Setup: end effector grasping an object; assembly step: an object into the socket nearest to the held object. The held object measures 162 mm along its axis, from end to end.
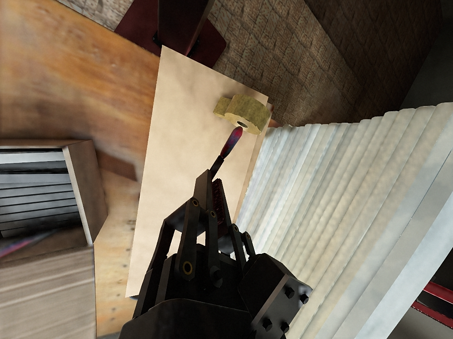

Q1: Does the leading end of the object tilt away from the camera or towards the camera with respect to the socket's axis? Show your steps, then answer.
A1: If it were straight, the object would be seen about 77° from end-on
It's seen about 54° from end-on
Its back end leans 77 - 54 = 23° towards the camera, so its leading end points away from the camera
=> away
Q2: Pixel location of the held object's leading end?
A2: (240, 128)
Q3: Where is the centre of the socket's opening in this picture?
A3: (242, 124)
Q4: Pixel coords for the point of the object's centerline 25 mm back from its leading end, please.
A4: (233, 139)
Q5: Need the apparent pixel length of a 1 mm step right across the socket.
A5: 0.6
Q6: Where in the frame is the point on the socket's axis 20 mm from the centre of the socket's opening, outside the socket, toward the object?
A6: (236, 135)
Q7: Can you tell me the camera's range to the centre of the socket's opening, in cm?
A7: 24.7 cm
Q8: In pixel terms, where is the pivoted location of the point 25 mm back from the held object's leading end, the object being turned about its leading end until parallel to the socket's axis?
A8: (232, 142)
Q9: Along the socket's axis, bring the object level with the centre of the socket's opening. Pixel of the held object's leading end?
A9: (242, 124)
